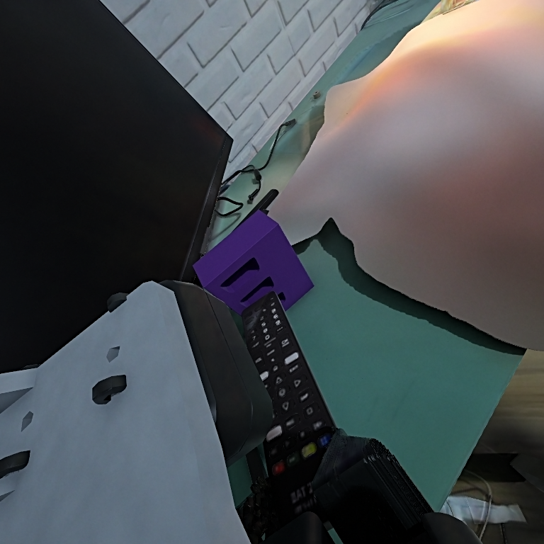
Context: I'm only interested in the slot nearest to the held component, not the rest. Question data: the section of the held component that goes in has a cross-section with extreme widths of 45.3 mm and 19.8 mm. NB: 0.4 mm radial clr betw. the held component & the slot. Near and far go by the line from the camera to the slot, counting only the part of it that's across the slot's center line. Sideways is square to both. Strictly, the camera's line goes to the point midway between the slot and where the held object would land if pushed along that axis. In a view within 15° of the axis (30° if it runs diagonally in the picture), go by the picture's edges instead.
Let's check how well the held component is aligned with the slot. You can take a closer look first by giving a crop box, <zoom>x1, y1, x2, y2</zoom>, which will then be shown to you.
<zoom>200, 260, 410, 470</zoom>
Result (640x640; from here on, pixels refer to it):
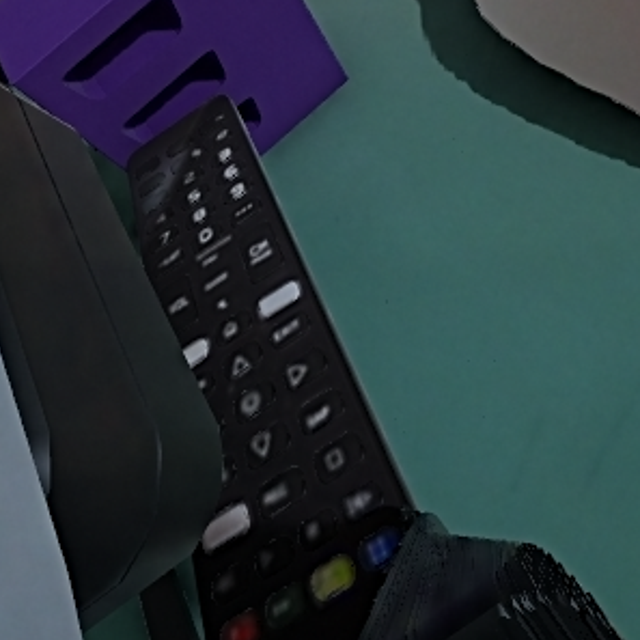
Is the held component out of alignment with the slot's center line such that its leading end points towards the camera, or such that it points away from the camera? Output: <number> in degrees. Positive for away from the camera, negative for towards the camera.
15
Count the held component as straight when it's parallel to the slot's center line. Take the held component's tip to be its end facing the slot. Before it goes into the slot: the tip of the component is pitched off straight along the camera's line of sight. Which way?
Away from the lens
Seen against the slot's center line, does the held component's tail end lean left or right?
left
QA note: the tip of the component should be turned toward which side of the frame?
Left
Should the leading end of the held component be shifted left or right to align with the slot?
right
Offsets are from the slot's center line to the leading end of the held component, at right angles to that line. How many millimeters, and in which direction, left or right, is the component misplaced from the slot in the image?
5.4 mm, left
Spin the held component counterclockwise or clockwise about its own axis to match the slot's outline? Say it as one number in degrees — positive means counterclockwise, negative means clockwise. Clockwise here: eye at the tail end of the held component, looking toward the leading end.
0
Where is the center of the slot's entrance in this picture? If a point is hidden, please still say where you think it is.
(177, 101)
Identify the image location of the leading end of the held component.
(186, 137)
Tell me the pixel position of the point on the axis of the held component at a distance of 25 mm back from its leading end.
(200, 179)
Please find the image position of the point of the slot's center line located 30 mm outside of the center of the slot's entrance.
(216, 151)
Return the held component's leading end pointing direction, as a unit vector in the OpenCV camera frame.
[-0.22, -0.45, 0.86]
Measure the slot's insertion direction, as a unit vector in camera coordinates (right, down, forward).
[-0.50, -0.52, 0.69]
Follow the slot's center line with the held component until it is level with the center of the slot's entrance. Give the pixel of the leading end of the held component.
(168, 112)
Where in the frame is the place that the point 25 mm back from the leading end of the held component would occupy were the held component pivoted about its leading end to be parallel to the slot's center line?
(220, 182)
